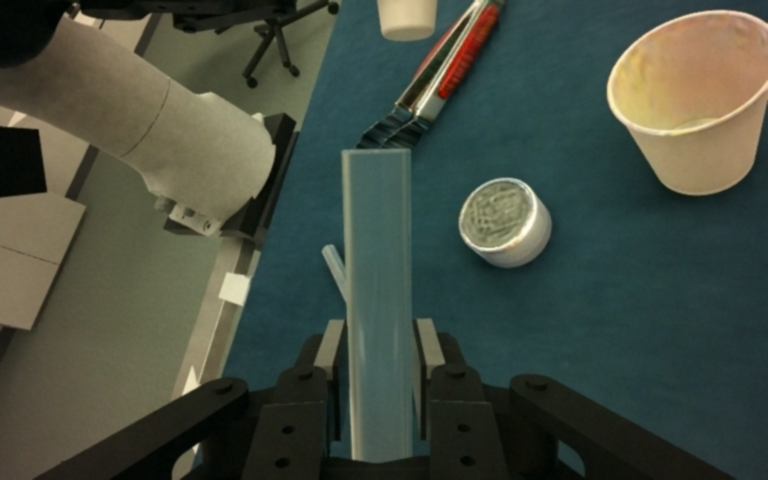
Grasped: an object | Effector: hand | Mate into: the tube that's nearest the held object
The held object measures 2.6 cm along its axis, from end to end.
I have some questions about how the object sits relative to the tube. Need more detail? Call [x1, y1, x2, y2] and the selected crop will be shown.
[320, 0, 520, 200]
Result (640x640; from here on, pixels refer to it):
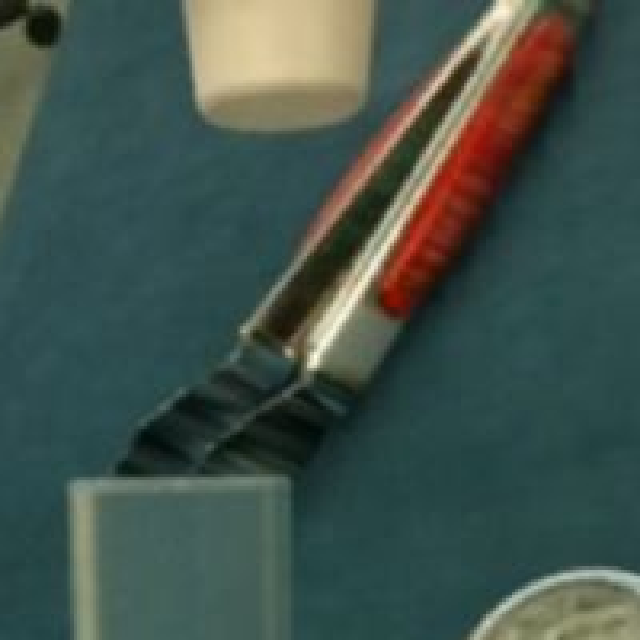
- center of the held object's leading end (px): [281, 112]
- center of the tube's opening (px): [179, 477]
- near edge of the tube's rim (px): [175, 477]
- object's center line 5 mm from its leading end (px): [280, 53]
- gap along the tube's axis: 32.3 mm
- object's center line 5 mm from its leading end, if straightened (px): [281, 53]
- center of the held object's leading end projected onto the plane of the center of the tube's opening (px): [283, 475]

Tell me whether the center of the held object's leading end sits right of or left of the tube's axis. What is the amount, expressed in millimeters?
right, 9.9 mm

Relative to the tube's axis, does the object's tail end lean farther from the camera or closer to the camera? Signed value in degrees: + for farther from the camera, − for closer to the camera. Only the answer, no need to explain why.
0
